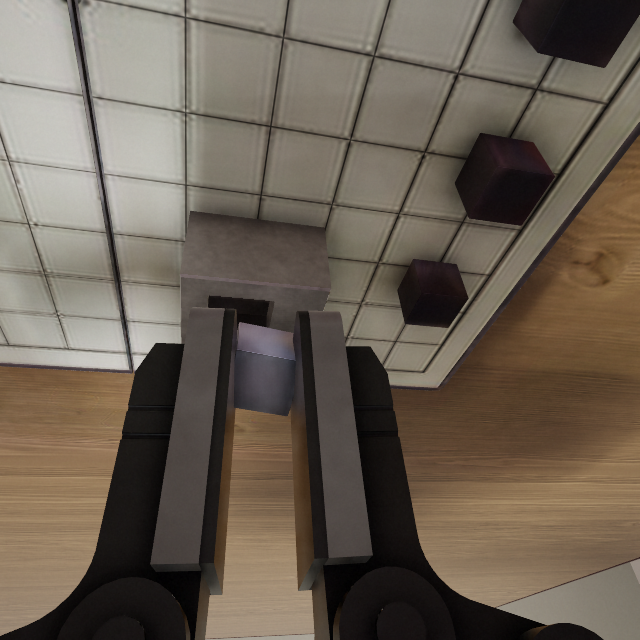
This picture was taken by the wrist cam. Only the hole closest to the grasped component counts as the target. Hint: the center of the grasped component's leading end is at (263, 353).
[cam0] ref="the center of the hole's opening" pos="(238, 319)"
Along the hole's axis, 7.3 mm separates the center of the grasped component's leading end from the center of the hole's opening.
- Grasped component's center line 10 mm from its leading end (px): (263, 382)
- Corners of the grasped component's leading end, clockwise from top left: (239, 321), (299, 333), (284, 384), (227, 373)
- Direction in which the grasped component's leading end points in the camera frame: [-0.11, -0.41, 0.90]
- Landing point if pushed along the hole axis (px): (263, 323)
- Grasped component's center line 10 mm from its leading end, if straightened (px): (262, 401)

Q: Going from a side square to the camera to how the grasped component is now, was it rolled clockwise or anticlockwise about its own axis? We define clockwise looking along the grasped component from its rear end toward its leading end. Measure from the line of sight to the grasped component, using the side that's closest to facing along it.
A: Clockwise

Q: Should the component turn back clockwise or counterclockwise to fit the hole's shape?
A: counterclockwise

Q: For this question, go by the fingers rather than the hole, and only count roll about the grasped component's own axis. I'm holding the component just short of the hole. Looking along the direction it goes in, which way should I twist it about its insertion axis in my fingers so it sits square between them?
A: Counterclockwise

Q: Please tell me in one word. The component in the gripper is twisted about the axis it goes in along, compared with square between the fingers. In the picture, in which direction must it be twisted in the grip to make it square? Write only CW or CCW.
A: CCW

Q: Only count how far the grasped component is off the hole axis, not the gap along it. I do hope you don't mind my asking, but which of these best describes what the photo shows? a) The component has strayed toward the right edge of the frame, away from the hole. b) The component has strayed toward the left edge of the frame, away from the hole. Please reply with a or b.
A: a

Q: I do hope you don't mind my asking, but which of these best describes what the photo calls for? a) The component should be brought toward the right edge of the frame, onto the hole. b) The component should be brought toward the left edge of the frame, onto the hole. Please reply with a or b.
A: b

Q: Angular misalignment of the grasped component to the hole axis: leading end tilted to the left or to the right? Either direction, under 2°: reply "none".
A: none

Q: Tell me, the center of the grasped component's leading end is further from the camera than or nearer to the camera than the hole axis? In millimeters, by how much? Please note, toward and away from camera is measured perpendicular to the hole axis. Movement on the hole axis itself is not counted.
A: 1 mm further

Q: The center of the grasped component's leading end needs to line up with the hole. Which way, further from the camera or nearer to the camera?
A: Nearer

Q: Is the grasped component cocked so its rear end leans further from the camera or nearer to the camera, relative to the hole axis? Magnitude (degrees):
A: 27° nearer
